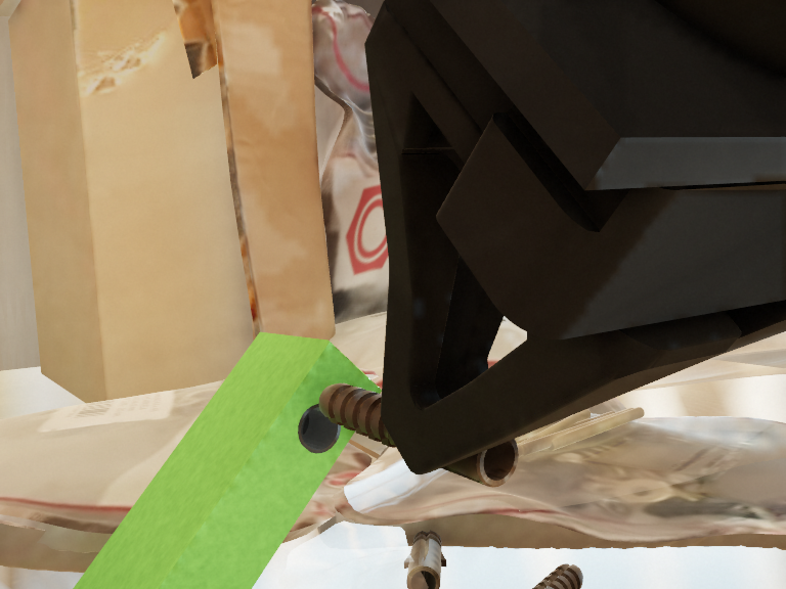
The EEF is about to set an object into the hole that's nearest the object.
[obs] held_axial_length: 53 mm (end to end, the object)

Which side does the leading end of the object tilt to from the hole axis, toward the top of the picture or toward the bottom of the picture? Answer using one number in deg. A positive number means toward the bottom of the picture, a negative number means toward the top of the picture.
-4
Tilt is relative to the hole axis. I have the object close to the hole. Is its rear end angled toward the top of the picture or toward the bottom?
Bottom
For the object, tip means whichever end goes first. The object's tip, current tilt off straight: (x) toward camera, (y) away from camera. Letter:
x
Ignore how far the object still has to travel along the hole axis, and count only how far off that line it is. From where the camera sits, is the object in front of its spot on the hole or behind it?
in front
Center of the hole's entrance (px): [319, 428]
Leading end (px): [331, 400]
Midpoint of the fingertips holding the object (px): [421, 433]
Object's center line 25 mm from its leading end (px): [402, 425]
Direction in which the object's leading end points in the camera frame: [-0.60, -0.11, 0.79]
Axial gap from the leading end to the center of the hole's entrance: 14 mm
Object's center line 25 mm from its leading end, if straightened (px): [399, 414]
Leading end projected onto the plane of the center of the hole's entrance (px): [300, 393]
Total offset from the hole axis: 10 mm
